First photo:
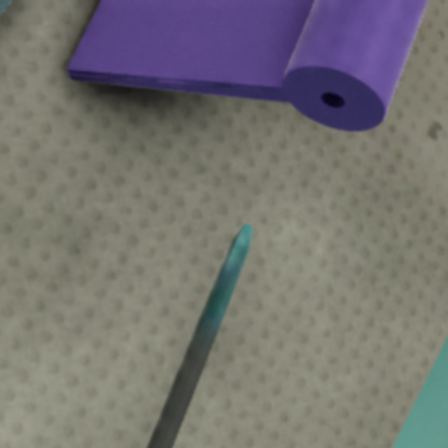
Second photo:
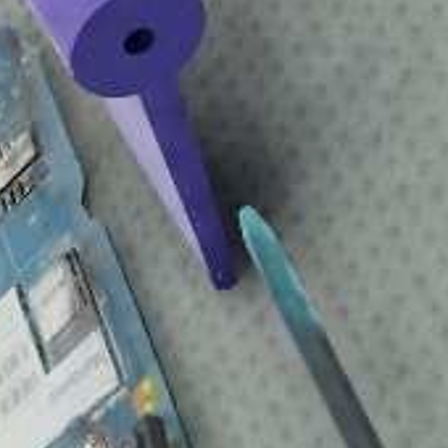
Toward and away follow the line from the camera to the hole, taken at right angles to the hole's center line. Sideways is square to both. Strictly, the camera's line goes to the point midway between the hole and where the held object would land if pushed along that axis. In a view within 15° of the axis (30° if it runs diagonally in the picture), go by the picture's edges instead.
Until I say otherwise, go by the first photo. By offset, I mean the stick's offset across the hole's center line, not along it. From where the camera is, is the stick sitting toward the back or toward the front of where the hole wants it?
back
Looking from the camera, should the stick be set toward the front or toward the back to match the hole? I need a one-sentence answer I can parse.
It should be set toward the front.
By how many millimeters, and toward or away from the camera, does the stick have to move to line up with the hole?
4.1 mm toward the camera.
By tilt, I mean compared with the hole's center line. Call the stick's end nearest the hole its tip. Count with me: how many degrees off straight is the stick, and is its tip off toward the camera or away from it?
6 degrees, away from the camera.
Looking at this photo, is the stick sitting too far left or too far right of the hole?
It's sitting too far left.
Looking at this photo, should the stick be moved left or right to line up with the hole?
It should be moved right.
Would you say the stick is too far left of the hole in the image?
Yes
